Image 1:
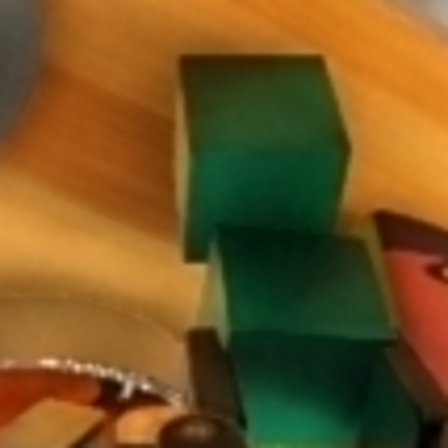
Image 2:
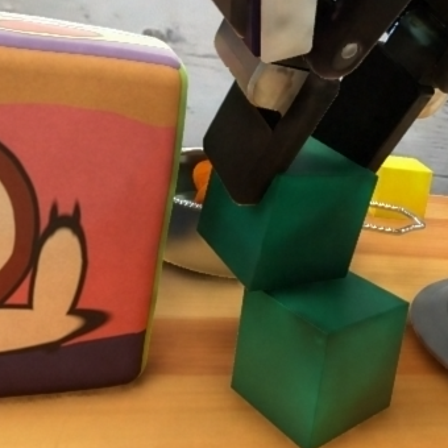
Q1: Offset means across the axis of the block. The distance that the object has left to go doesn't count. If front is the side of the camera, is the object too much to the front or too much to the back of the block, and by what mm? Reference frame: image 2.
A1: Too much to the back, 10.3 mm.
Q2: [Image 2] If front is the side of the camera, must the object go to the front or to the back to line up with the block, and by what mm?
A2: To the front, 10.3 mm.
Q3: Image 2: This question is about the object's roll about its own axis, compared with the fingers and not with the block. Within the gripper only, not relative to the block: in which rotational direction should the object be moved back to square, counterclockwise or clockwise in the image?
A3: Counterclockwise
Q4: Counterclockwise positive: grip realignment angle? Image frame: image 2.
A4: +6°
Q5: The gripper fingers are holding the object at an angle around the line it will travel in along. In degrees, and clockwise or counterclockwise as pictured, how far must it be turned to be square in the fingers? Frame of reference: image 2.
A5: 6 degrees, counterclockwise
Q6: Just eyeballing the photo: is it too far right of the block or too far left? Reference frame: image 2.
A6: It's too far left.
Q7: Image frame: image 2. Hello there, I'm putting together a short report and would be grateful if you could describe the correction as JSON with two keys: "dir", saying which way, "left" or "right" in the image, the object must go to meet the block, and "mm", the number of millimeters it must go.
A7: {"dir": "right", "mm": 15.8}
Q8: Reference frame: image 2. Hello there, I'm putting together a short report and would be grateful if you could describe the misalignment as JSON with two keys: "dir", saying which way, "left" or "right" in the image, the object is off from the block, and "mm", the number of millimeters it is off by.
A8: {"dir": "left", "mm": 15.8}
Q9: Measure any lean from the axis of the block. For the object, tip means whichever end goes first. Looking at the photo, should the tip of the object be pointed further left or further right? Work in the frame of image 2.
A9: It should be pointed further right.
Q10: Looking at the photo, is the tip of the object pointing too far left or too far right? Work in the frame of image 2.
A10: It's pointing too far left.
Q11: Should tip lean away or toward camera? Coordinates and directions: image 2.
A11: toward
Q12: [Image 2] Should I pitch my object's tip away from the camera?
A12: No.
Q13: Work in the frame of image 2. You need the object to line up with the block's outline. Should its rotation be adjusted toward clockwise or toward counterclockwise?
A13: It should be adjusted toward counterclockwise.
